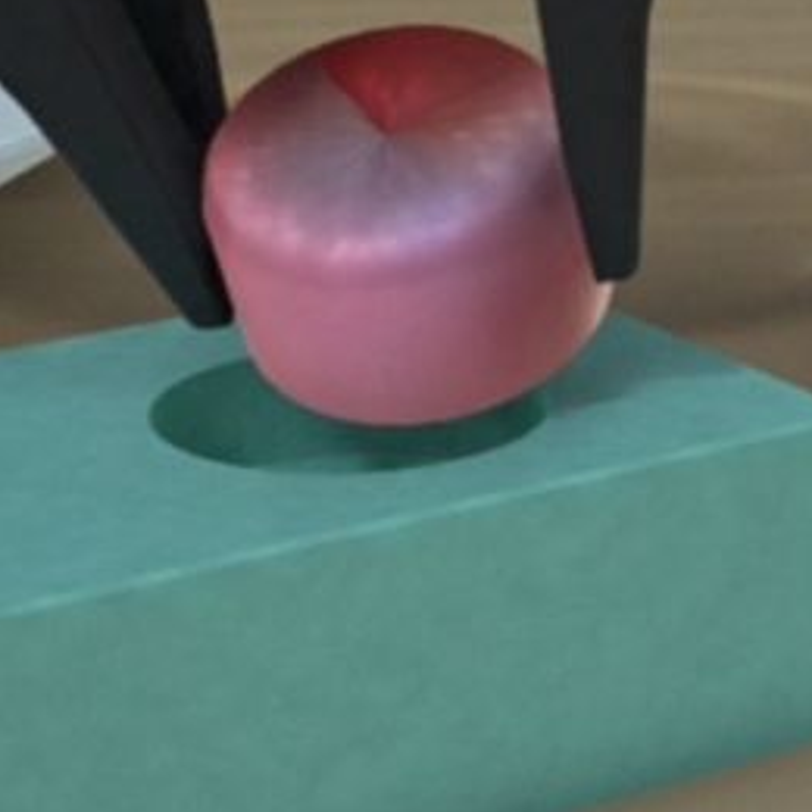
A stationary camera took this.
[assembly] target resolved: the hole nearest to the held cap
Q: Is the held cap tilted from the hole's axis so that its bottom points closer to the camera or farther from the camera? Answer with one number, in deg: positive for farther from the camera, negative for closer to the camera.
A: 25

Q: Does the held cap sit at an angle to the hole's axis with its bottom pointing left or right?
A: right

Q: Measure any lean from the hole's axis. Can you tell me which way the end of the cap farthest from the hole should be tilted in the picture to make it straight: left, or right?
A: Right

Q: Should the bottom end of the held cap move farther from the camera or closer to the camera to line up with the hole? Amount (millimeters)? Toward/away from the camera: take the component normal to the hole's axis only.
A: 5.8 mm closer
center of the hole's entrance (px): [350, 405]
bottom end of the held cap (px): [427, 289]
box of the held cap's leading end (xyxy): [244, 165, 614, 424]
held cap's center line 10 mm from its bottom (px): [404, 200]
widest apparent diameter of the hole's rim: 402 px
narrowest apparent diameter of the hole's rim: 127 px
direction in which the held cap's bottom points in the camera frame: [0.17, 0.74, 0.66]
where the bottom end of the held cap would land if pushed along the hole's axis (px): [430, 381]
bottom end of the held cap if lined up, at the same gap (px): [346, 311]
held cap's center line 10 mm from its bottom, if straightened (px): [423, 174]
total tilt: 27°
